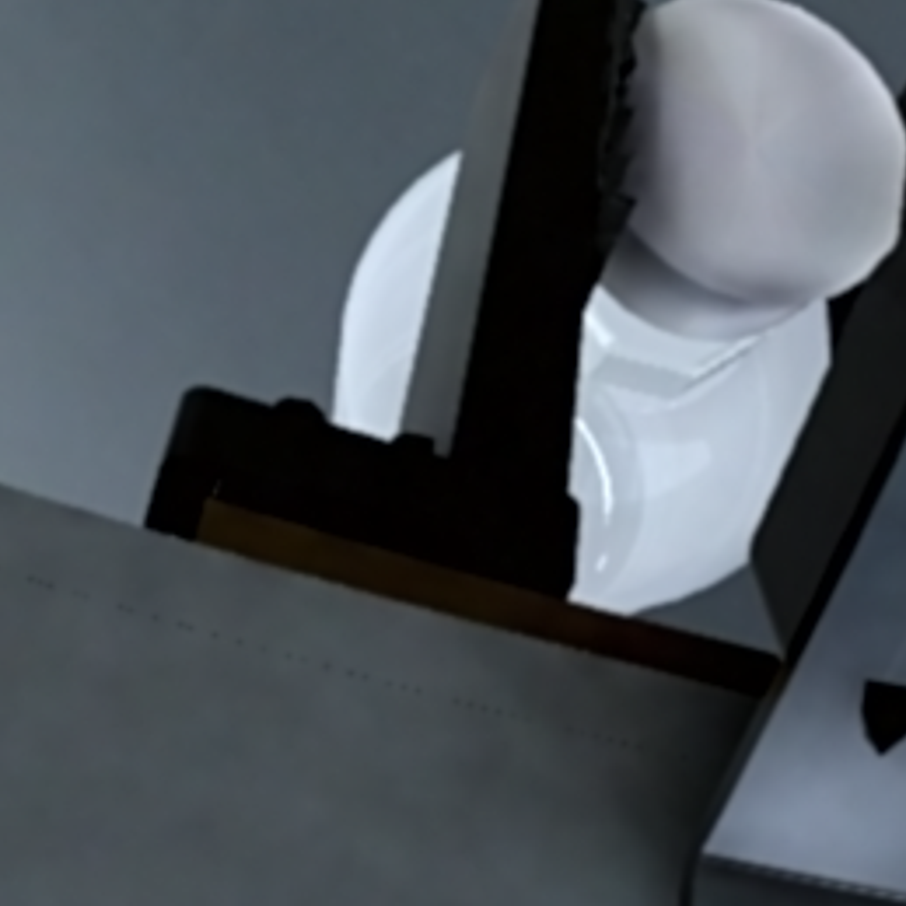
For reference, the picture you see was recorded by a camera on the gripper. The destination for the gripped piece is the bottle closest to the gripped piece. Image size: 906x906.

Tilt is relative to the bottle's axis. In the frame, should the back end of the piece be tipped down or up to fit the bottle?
down

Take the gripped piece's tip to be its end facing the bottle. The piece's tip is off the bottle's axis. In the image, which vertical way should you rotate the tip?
Up

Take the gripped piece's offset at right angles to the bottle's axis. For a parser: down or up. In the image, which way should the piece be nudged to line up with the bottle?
down

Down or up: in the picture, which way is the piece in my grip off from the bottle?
up

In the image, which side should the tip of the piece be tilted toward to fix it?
Right

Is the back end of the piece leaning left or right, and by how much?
Right, 8°

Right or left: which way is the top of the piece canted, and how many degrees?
Right, 8 degrees

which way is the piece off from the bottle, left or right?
right

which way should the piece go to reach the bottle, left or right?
left
